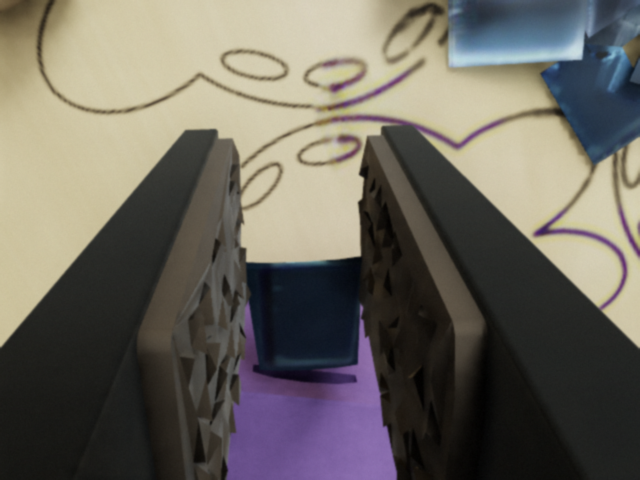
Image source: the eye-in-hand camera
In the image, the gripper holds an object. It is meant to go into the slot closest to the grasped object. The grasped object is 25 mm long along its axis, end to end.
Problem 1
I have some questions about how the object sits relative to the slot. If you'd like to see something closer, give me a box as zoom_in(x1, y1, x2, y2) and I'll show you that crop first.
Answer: zoom_in(120, 120, 460, 460)
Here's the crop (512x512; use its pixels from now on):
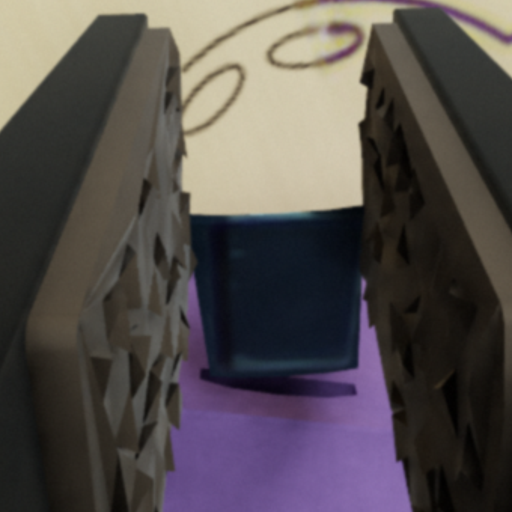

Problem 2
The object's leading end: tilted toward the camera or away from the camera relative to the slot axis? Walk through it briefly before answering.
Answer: If it were straight, the object would be seen about 56° from end-on
It's seen about 33° from end-on
Its rear end leans 56 - 33 = 23° toward the camera, so its leading end points away from the camera
Answer: Away

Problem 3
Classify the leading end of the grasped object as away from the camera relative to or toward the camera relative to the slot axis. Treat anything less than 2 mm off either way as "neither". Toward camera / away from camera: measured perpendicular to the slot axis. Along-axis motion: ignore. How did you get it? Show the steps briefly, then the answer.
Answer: Leading end at [284, 371], slot at [278, 385]
Gap along the axis ≈ 5.2 mm
Pushed straight in, it lands at [277, 411]
Its miss has a component of 26.2 px toward the camera
Scale that way ≈ 5.47 px/mm
Offset = 26.2 / 5.47 = 4.8 mm
Answer: Toward

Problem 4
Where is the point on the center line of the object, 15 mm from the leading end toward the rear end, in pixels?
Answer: [279, 282]

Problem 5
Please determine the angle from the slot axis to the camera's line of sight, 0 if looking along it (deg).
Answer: 55

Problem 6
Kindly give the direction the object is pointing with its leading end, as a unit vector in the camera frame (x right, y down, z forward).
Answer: [0.02, 0.70, 0.71]
